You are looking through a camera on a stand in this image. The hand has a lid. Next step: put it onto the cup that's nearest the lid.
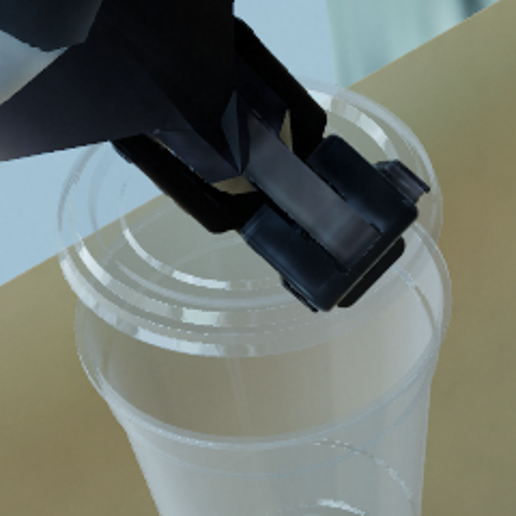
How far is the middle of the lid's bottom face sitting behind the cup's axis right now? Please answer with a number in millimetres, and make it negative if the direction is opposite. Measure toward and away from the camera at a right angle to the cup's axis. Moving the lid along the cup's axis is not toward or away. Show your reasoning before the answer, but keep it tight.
Bottom at [248, 215], cup at [262, 302]
Gap along the axis ≈ 5.1 mm
Pushed straight on, it lands at [251, 230]
Its miss has a component of 73.1 px away from the viewer
Scale that way ≈ 2.85 px/mm
Offset = 73.1 / 2.85 = 25.6 mm
Final answer: +25.6

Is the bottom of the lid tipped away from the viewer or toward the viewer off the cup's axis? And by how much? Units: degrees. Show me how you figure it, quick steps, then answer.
If it were straight, the lid would be seen about 47° from end-on
It's seen about 46° from end-on
Its back end leans 47 - 46 = 1° toward the viewer, so its bottom points away from the viewer
Final answer: 1° away

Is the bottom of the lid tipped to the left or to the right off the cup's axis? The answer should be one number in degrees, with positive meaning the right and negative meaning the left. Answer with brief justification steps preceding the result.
Bottom at [248, 215]
10 mm back along its center line: [245, 185]
If it were straight, that would be at [243, 185]
The difference has a component of 1.2 px to the right
At about 4.12 px/mm, that's 1.2 / 4.12 = 0.3 mm
Its back end leans asin(0.3 / 10) = 2° that way, so its bottom points to the left
Final answer: -2
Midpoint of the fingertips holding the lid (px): [361, 264]
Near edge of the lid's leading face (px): [270, 355]
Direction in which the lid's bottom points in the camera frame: [0.06, 0.72, 0.69]
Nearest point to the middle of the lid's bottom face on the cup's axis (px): [260, 287]
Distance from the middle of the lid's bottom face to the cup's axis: 25.6 mm
